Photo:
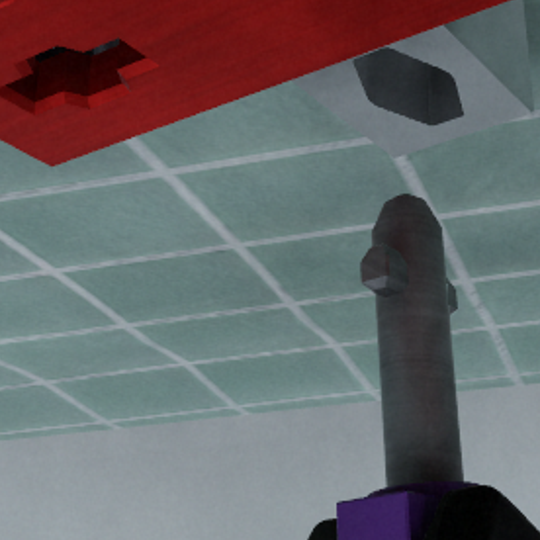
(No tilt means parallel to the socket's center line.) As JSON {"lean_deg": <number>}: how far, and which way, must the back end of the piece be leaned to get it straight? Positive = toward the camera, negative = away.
{"lean_deg": 3}

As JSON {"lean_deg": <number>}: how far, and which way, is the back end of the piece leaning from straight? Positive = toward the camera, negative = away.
{"lean_deg": -3}

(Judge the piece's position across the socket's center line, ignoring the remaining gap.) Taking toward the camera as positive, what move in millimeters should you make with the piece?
-1.5 mm

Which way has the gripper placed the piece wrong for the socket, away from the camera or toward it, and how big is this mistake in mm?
Toward the camera, 1.5 mm.

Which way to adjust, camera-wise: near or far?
Far.

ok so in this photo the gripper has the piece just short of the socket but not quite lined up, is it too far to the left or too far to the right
too far to the left

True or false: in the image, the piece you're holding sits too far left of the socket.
True

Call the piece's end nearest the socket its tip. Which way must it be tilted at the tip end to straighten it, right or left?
right

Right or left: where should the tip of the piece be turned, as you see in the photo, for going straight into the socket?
right
